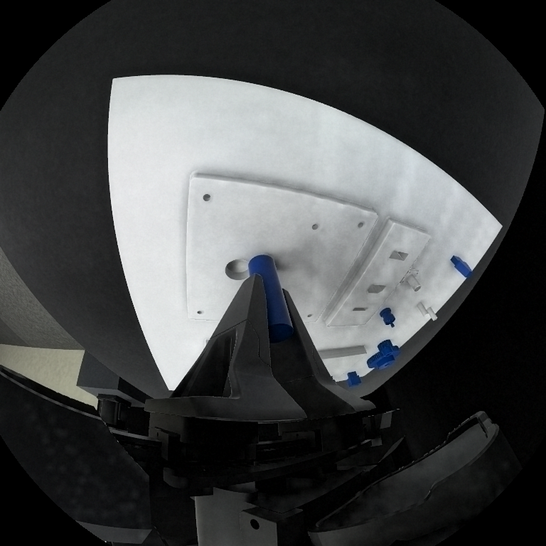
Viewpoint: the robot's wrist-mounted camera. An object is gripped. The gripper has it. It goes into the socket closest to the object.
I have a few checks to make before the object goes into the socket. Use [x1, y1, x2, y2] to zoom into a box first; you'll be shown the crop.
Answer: [200, 230, 340, 370]
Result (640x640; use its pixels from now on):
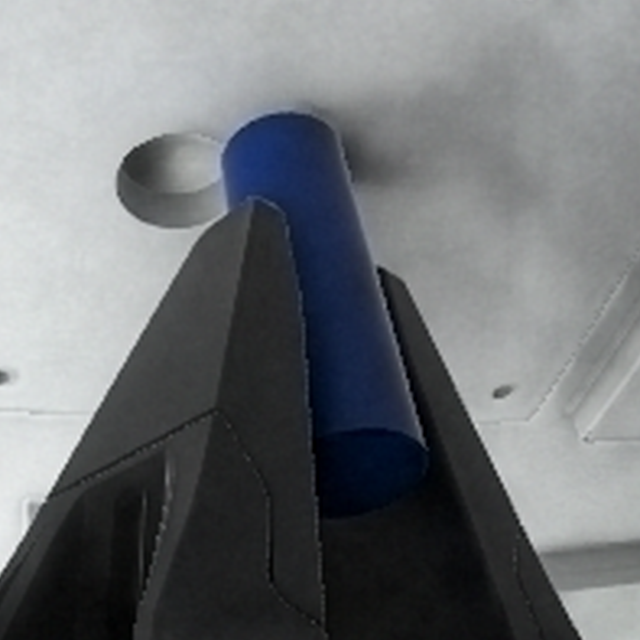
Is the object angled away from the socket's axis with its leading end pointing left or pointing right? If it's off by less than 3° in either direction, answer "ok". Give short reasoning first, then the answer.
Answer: Leading end at x=281, y=159
30 mm back along its center line: x=318, y=333
If it were straight, that would be at x=315, y=337
The difference has a component of 2.4 px right
At about 9.06 px/mm, that's 2.4 / 9.06 = 0.3 mm
Its back end leans asin(0.3 / 30) = 1° that way, so its leading end points left
Answer: ok
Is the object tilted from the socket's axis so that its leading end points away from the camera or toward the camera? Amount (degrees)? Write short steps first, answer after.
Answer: Leading end at x=281, y=159
30 mm back along its center line: x=318, y=333
If it were straight, that would be at x=315, y=337
The difference has a component of 3.1 px toward the camera
At about 5.67 px/mm, that's 3.1 / 5.67 = 0.5 mm
Its back end leans asin(0.5 / 30) = 1° that way, so its leading end points away from the camera
Answer: Away, 1°
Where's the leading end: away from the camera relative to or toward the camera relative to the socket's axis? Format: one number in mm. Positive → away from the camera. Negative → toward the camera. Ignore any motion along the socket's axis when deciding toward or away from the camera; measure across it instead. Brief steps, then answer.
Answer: Leading end at x=281, y=159, socket at x=179, y=183
Gap along the axis ≈ 2.5 mm
Pushed straight in, it lands at x=279, y=146
Its miss has a component of 23.7 px toward the camera
Scale that way ≈ 5.62 px/mm
Offset = 23.7 / 5.62 = 4.2 mm
Answer: -4.2
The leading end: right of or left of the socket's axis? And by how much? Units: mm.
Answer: Right, 13.9 mm
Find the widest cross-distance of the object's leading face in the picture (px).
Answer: 122 px
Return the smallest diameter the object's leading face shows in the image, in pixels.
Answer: 93 px
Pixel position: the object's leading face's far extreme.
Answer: x=285, y=203
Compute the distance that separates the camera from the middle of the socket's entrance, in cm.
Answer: 13.6 cm
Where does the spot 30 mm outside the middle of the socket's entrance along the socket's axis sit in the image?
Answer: x=194, y=359
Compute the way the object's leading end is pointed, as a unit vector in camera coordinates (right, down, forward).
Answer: [-0.17, -0.66, 0.73]
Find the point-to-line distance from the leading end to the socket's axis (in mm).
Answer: 14.5 mm
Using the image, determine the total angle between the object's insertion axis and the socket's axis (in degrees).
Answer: 1°
